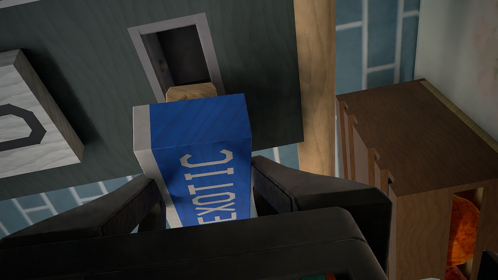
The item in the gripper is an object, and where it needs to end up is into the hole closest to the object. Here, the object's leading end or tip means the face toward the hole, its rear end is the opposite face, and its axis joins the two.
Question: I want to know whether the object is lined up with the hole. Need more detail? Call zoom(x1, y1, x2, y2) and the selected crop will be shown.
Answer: zoom(80, 10, 350, 280)
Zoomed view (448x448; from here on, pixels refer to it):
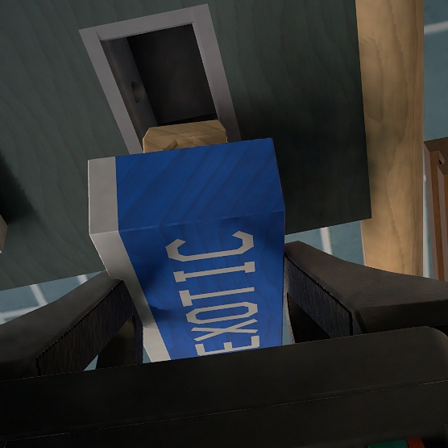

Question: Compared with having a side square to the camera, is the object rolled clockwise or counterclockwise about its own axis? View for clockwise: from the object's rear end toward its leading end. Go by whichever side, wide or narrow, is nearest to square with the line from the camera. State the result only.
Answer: counterclockwise

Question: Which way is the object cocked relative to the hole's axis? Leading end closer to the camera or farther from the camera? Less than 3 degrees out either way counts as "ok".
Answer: closer

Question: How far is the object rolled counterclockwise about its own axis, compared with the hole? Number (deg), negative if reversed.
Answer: -7

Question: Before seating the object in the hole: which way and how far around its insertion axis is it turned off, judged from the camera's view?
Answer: clockwise 7°

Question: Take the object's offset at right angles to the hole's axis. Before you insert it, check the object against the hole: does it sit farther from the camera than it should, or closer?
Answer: Farther

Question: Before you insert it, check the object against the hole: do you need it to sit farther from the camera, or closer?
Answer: Closer
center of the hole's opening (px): [173, 109]
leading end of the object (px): [192, 169]
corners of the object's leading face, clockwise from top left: [146, 125], [219, 117], [229, 205], [169, 213]
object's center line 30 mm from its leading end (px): [204, 280]
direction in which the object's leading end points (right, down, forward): [-0.15, -0.86, 0.49]
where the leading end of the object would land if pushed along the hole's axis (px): [191, 149]
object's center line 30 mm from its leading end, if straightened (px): [198, 263]
